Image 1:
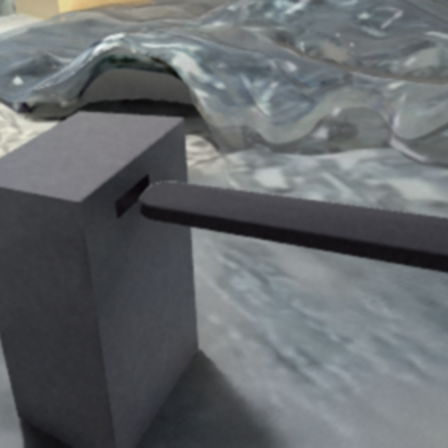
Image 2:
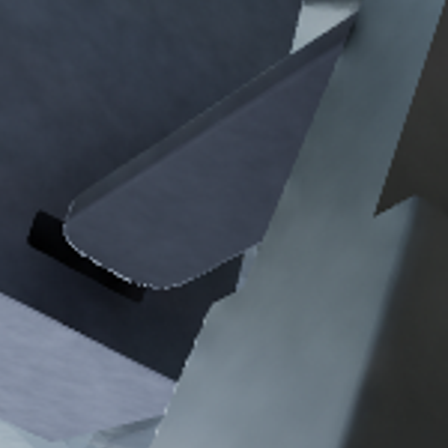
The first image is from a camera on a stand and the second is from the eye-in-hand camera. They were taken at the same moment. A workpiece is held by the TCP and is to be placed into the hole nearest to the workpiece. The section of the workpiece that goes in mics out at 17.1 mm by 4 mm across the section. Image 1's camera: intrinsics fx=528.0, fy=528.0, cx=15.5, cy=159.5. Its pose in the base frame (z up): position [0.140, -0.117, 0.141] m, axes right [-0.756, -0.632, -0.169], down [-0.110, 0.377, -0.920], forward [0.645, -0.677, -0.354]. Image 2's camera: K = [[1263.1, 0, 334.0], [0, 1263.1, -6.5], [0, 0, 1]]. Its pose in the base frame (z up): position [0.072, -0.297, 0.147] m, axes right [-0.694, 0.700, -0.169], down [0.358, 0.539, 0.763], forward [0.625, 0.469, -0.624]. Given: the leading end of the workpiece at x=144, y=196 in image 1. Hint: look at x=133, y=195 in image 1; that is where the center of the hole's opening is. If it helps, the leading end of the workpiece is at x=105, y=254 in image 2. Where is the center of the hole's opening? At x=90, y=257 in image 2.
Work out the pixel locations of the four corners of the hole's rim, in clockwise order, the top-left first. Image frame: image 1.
x=115, y=202, x=148, y=173, x=150, y=189, x=117, y=219
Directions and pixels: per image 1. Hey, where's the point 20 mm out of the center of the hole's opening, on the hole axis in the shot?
x=209, y=208
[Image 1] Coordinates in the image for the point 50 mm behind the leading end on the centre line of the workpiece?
x=378, y=233
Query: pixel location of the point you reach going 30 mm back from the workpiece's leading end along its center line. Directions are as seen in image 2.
x=248, y=171
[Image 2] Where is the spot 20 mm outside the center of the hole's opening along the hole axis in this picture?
x=189, y=218
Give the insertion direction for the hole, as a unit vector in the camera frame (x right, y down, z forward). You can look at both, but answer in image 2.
[-0.69, 0.36, 0.62]
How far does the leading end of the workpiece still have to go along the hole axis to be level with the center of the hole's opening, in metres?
0.003 m
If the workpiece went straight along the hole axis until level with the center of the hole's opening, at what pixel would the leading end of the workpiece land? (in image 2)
x=90, y=260
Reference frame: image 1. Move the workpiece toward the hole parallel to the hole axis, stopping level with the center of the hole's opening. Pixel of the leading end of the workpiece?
x=133, y=194
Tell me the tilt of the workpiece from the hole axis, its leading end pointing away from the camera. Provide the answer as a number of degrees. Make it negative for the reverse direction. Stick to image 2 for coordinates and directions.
2.2
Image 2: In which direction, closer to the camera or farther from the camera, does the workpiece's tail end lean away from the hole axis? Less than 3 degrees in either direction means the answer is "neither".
neither
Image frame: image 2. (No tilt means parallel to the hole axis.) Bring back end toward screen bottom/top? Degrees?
Toward screen bottom, 5.0°
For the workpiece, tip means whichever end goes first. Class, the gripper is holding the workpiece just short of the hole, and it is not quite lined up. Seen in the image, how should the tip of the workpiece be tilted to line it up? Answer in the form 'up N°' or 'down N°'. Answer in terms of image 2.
up 5.0°
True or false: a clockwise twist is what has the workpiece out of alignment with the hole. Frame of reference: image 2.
True
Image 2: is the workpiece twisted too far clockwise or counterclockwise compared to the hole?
clockwise
